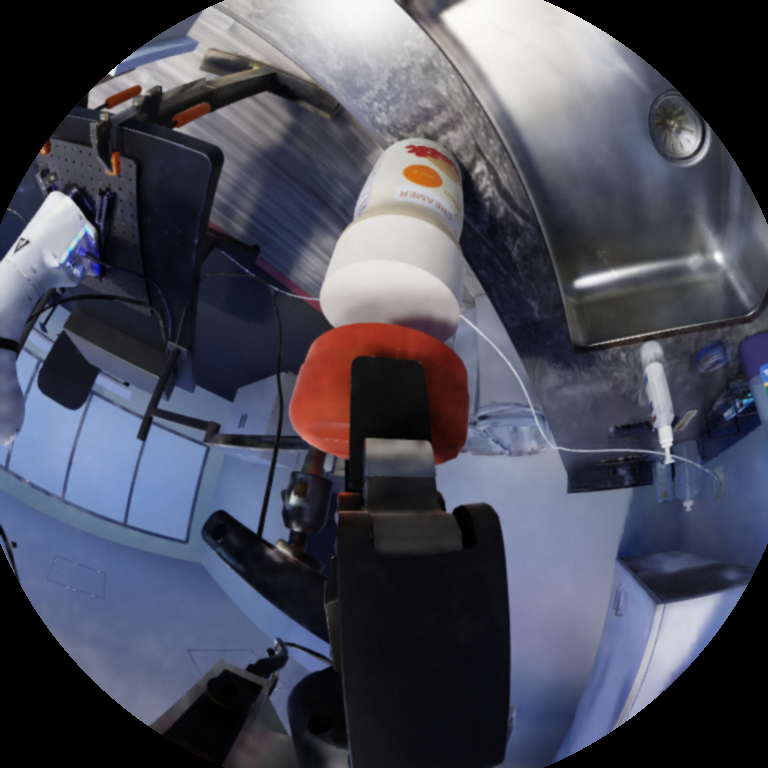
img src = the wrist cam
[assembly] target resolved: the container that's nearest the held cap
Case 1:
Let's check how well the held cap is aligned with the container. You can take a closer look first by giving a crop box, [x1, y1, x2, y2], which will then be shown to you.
[230, 180, 520, 470]
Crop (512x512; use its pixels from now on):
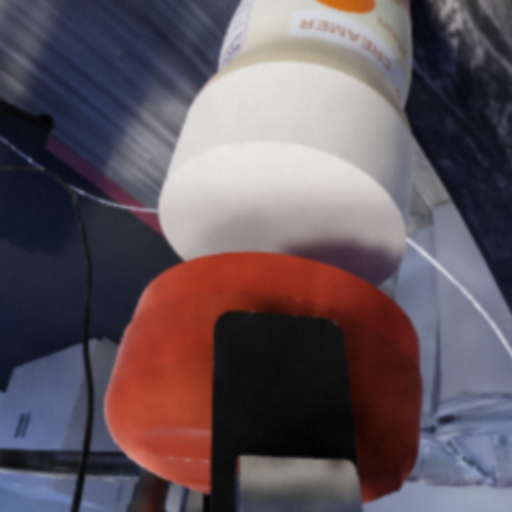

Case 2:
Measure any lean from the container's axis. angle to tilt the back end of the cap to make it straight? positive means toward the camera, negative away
-4°

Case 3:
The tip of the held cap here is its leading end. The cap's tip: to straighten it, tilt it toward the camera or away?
Toward, by 4°.

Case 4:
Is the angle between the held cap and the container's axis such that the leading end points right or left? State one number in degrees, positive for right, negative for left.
0

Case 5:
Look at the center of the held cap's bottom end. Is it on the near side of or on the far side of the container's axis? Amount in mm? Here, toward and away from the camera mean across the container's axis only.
11.2 mm to the far side

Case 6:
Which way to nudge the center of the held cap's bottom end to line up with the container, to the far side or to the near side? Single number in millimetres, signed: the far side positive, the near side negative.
-11.2

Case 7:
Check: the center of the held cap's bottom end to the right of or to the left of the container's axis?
Right

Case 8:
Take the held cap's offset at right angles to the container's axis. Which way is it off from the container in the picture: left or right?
Right

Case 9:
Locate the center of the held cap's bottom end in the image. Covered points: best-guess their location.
[275, 345]

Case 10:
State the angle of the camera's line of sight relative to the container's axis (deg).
51

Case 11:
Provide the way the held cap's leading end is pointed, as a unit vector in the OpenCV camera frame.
[0.15, -0.86, 0.48]

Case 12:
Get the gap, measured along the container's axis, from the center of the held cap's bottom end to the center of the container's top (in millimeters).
25.4

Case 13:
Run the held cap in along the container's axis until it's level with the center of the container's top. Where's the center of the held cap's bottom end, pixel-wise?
[290, 265]
